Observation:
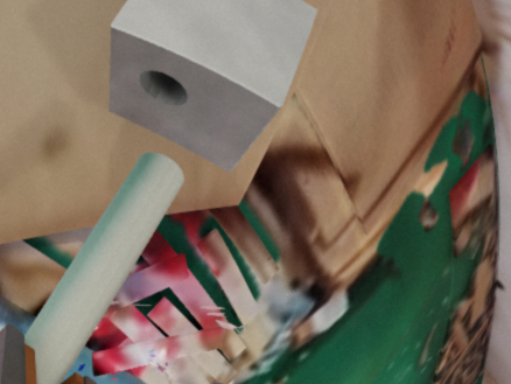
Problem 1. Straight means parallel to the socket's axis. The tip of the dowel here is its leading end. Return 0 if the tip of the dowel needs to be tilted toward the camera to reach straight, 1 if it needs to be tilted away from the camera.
0
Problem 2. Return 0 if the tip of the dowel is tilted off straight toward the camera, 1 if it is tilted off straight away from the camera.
1
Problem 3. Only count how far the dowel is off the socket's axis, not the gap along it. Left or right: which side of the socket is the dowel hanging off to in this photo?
right
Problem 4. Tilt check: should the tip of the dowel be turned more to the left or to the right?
left
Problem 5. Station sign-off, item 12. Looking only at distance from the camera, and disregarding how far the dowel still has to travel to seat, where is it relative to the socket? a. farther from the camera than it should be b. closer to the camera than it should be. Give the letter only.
a
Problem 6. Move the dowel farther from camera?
No
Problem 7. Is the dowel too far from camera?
Yes
